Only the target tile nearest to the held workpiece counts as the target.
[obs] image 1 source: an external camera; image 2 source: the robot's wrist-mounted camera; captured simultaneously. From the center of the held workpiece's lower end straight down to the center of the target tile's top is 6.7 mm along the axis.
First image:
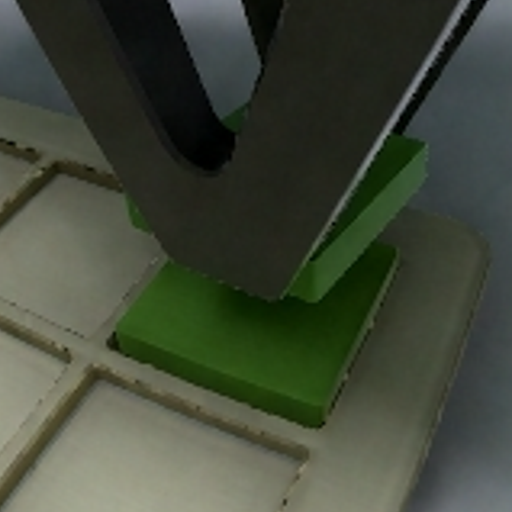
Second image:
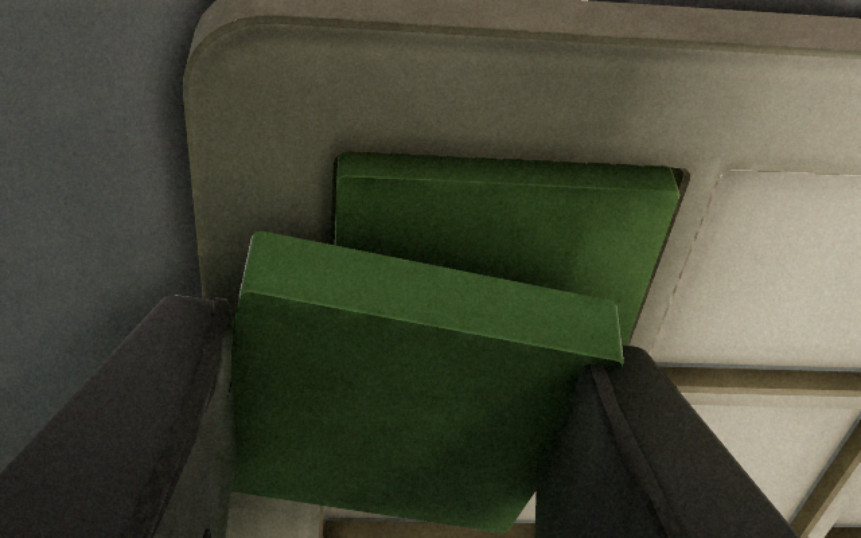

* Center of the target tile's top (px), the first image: (262, 287)
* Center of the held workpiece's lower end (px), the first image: (281, 203)
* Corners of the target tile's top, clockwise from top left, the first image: (218, 195), (402, 246), (322, 408), (110, 328)
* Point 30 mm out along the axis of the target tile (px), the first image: (246, 53)
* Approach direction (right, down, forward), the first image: [-0.02, 0.82, 0.57]
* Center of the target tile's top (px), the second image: (488, 304)
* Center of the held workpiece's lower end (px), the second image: (398, 371)
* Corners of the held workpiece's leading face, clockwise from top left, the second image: (253, 227), (619, 300), (505, 478), (216, 431)
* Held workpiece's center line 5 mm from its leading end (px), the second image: (395, 428)
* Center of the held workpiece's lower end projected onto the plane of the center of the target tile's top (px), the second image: (397, 307)
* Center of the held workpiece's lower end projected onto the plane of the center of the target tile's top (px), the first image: (283, 245)
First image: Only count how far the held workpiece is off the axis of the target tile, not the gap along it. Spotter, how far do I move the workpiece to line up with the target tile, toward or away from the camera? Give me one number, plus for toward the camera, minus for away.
+6.8 mm
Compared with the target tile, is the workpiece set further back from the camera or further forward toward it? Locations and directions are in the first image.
Further back
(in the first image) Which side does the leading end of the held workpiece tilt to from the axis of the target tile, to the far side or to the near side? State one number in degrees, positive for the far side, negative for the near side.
-5
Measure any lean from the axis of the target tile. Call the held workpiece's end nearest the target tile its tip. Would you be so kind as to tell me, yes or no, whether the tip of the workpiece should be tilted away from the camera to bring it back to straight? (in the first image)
Yes
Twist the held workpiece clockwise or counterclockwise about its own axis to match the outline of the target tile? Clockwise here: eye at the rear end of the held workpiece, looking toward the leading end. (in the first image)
Counterclockwise
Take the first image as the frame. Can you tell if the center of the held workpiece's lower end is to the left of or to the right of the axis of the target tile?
Right
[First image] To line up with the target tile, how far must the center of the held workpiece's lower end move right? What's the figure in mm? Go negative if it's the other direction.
-2.8
